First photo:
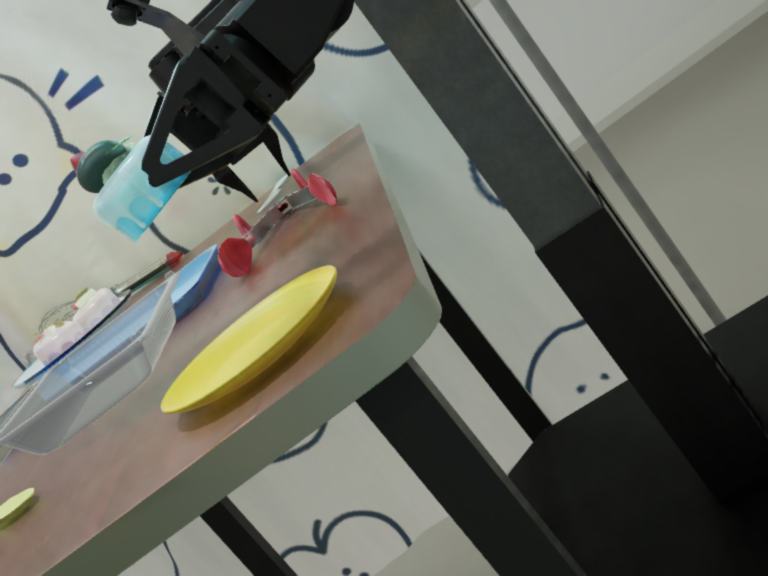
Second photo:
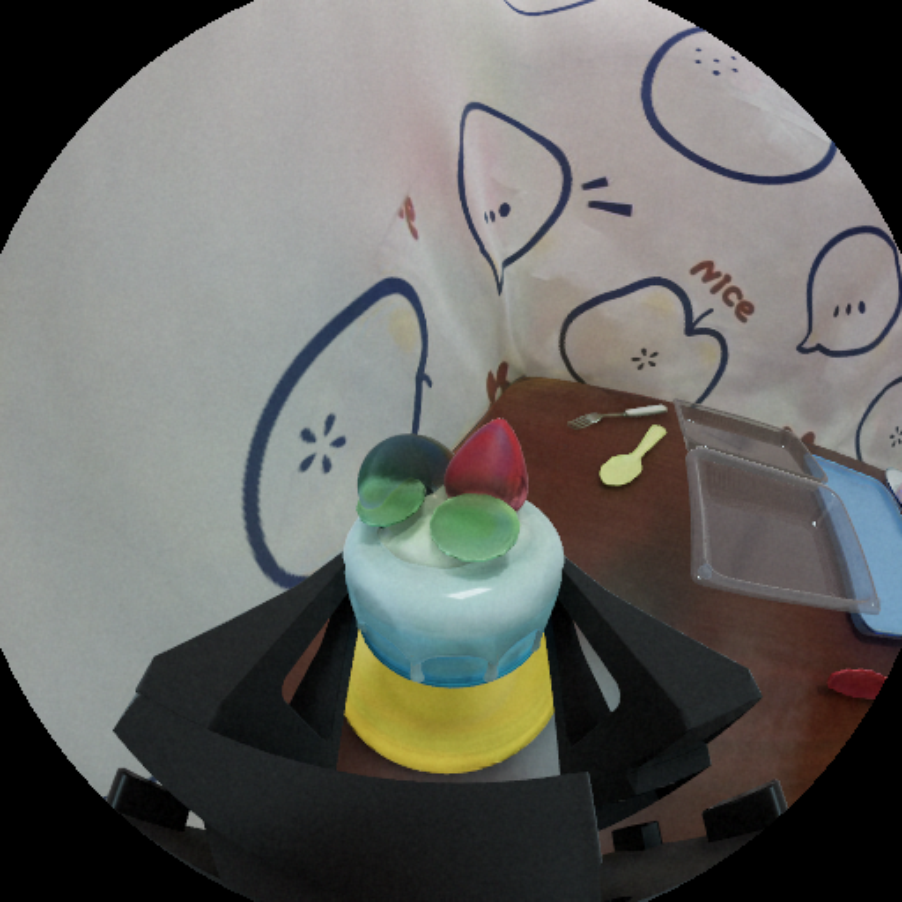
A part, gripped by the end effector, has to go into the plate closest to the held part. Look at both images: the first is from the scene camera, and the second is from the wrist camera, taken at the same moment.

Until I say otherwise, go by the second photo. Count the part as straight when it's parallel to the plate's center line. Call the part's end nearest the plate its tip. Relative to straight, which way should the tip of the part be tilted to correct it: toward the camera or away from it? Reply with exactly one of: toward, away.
away

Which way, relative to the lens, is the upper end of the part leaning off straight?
Away from the lens

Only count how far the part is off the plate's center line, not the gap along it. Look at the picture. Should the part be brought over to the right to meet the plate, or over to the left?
left

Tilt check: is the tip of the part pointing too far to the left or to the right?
left

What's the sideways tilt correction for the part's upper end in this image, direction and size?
Left, 6.8°

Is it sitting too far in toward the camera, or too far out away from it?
Too far in toward the camera

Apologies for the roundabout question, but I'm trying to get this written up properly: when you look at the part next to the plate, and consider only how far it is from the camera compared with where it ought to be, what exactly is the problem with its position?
It's too close to the camera
